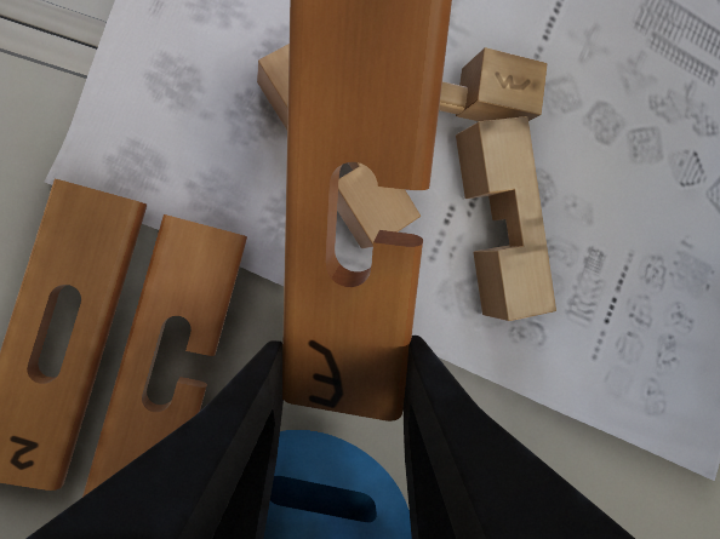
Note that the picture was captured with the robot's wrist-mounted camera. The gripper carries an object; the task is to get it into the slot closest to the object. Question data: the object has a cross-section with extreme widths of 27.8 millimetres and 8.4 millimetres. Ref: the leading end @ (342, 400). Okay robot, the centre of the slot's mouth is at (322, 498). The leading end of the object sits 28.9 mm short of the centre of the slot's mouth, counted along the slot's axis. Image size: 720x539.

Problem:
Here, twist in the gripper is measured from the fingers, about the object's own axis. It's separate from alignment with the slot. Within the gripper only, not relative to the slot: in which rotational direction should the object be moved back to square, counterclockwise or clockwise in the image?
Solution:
Counterclockwise
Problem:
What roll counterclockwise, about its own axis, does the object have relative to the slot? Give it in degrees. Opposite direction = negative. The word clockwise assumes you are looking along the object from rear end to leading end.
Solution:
-15.3
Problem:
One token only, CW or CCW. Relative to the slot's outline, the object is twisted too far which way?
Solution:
CW
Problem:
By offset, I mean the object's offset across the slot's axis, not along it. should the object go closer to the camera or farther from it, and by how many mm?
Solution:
farther from the camera, 1.3 mm
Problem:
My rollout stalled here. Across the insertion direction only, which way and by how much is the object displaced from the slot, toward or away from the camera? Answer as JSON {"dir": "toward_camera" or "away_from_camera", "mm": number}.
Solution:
{"dir": "toward_camera", "mm": 1.3}
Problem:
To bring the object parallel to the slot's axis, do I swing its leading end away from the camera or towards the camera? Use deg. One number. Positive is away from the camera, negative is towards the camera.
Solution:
-4.6
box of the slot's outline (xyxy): [266, 476, 376, 522]
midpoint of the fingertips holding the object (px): (343, 358)
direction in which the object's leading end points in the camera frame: [-0.07, 0.94, 0.34]
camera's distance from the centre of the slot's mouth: 14.0 cm
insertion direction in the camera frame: [-0.33, 0.89, 0.31]
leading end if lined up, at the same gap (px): (362, 406)
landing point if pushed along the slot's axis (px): (304, 494)
